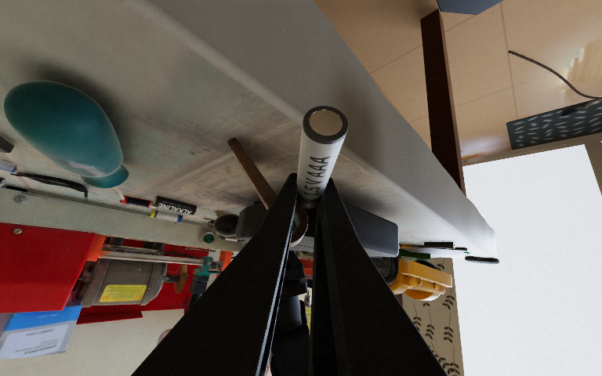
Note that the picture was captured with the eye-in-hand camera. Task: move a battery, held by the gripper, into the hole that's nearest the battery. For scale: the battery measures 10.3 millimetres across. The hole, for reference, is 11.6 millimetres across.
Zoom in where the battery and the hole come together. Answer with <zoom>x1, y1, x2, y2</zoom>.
<zoom>250, 140, 380, 270</zoom>
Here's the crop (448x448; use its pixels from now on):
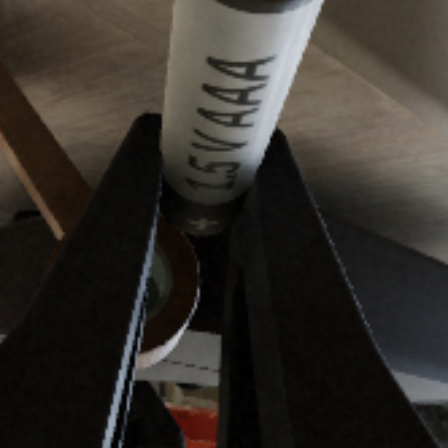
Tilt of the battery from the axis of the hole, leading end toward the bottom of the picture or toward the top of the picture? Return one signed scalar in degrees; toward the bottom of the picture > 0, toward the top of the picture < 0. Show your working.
Leading end at (198, 199)
30 mm back along its center line: (232, 58)
If it were straight, that would be at (229, 96)
The difference has a component of 39.3 px toward the top of the picture
At about 11.37 px/mm, that's 39.3 / 11.37 = 3.5 mm
Its tail end leans asin(3.5 / 30) = 7° that way, so its leading end points toward the bottom of the picture
Final answer: +7
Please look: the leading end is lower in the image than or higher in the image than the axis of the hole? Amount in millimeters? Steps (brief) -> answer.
Leading end at (198, 199), hole at (123, 278)
Gap along the axis ≈ 20.1 mm
Pushed straight in, it lands at (187, 238)
Its miss has a component of 40.8 px toward the top of the picture
Scale that way ≈ 7.04 px/mm
Offset = 40.8 / 7.04 = 5.8 mm
Final answer: 5.8 mm higher
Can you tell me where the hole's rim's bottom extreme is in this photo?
(123, 320)
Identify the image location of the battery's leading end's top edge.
(198, 160)
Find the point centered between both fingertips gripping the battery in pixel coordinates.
(204, 152)
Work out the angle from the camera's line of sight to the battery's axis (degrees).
23
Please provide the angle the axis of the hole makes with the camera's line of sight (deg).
10
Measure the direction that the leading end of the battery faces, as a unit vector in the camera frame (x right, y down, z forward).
[-0.06, 0.42, 0.90]
